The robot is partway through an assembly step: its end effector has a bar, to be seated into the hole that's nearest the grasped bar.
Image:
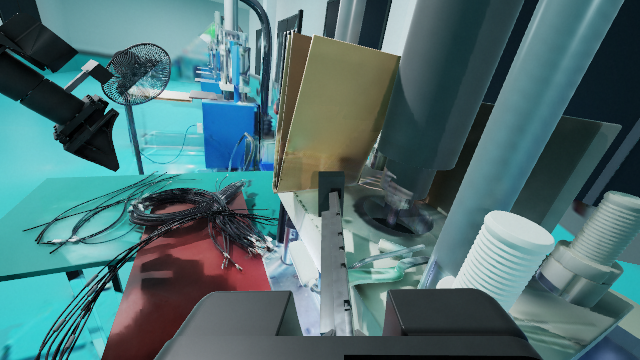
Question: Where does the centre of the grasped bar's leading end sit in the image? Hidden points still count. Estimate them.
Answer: (334, 196)
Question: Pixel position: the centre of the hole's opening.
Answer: (335, 193)
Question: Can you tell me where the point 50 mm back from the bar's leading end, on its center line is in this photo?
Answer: (335, 217)
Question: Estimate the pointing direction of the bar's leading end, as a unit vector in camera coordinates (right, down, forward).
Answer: [0.01, -0.42, 0.91]
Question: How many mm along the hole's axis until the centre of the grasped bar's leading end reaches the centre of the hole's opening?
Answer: Hard to tell from this far: probably 0 to 21 mm. A closer look would help.
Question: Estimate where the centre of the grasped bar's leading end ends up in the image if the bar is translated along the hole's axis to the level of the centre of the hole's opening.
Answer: (333, 191)
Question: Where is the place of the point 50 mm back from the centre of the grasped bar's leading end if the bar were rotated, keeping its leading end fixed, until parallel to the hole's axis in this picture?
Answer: (336, 217)
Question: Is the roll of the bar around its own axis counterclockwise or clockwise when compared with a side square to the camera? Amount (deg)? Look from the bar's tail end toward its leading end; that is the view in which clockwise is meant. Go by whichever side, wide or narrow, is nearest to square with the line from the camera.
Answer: Hard to tell from this view: somewhere between 17° clockwise and 12° counterclockwise. A closer look or another angle would help.
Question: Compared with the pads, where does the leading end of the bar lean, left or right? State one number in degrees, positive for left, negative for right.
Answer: 2
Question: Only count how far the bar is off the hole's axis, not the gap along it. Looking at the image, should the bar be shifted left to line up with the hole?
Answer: No
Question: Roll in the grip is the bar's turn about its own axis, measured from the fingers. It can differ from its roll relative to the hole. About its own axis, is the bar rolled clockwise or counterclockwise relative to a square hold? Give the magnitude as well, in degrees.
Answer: Can't tell exactly from this view: somewhere between 4° clockwise and 25° counterclockwise. A closer look or another angle would help.
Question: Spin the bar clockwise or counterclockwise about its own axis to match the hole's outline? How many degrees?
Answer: Hard to tell from this view: probably between 22° clockwise and 6° counterclockwise. A closer look or another angle would help.
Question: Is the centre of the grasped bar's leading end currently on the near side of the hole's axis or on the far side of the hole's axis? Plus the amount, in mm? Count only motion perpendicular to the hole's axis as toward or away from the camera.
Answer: near side, 2.9 mm
